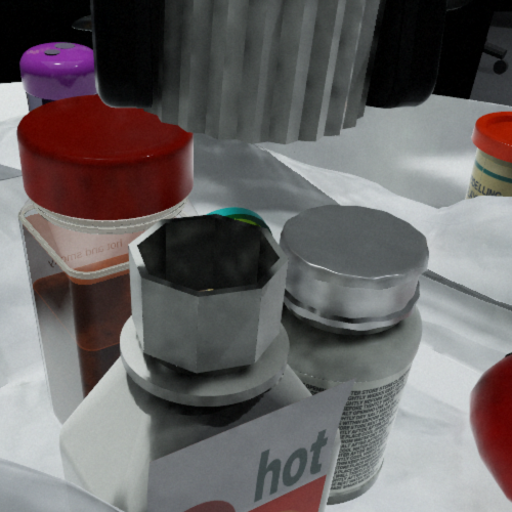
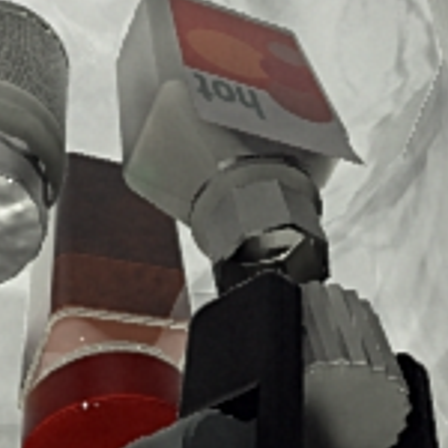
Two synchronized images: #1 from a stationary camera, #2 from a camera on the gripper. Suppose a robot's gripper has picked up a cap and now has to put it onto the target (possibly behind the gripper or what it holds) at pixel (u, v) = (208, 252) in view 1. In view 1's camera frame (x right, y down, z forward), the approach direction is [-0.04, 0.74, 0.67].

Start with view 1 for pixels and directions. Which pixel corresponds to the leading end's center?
(248, 96)
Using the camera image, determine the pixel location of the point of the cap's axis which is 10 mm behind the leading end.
(256, 19)
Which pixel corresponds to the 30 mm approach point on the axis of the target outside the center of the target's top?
(215, 66)
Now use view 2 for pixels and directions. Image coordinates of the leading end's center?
(296, 348)
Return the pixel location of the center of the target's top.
(273, 271)
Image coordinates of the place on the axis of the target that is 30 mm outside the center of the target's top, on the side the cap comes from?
(305, 379)
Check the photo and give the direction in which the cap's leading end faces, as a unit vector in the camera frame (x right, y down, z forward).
[-0.24, -0.50, 0.83]
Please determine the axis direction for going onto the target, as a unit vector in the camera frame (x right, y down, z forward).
[-0.25, -0.53, 0.81]
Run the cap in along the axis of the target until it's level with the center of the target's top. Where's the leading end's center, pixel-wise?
(268, 254)
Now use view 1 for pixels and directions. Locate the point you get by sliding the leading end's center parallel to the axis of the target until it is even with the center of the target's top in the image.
(237, 258)
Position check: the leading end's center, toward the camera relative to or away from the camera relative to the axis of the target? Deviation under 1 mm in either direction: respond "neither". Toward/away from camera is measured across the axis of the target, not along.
toward
